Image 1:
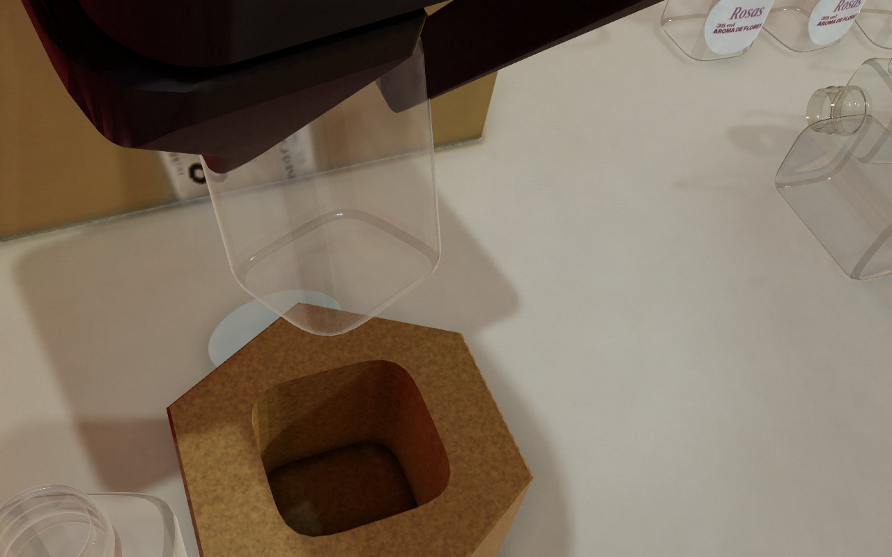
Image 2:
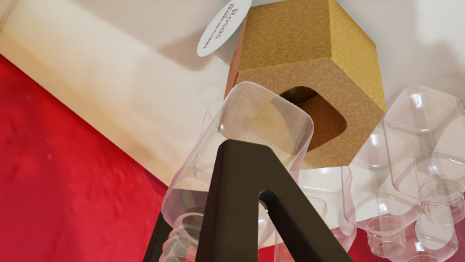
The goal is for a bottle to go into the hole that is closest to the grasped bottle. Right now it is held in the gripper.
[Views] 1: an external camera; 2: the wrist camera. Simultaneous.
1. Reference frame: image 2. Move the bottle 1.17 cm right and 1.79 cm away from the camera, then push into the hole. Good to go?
Not yet. Swing the bottle's tail end 14 degrees right and 6 degrees away from the camera, pivoting on its leading end. Roll it 23 degrees clockwise, as seen from its tail end. Then make that move, and guide it straight in.
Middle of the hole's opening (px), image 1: [350, 441]
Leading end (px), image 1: [339, 274]
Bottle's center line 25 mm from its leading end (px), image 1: [316, 145]
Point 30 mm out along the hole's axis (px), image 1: [360, 338]
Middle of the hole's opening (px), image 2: [297, 123]
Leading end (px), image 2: [264, 123]
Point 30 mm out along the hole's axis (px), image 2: [296, 186]
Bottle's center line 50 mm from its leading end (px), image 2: [201, 243]
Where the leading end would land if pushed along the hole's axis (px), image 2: [267, 85]
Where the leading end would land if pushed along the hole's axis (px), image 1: [335, 340]

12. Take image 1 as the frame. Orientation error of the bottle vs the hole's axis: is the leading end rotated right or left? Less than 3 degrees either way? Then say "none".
Right

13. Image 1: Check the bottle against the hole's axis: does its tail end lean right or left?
Left
